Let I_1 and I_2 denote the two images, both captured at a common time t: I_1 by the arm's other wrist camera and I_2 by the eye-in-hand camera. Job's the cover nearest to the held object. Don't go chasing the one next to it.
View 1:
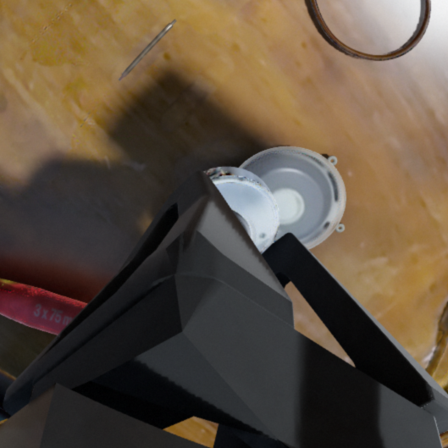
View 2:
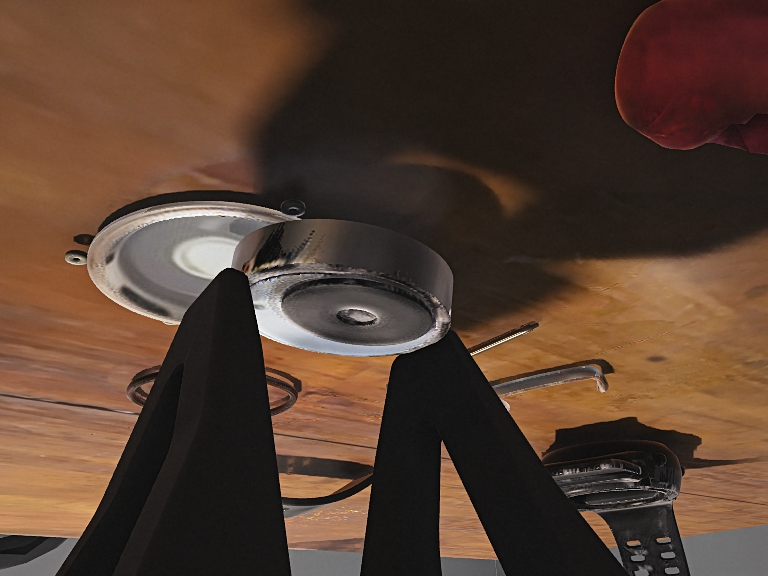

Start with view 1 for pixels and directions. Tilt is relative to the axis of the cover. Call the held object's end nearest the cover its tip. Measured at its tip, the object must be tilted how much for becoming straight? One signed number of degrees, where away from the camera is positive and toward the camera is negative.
+4°
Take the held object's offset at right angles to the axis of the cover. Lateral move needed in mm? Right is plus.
20.5 mm
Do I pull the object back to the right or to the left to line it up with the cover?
right
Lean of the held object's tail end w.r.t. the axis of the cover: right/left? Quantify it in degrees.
7° right
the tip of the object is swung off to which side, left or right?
left
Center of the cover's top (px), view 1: (283, 208)
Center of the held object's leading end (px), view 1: (223, 215)
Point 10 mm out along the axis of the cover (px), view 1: (288, 222)
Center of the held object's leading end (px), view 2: (343, 274)
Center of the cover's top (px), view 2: (219, 266)
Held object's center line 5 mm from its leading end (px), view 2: (339, 303)
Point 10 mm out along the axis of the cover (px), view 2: (216, 322)
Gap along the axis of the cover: 3.9 mm
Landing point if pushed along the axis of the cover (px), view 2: (342, 252)
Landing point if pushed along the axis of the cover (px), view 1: (223, 210)
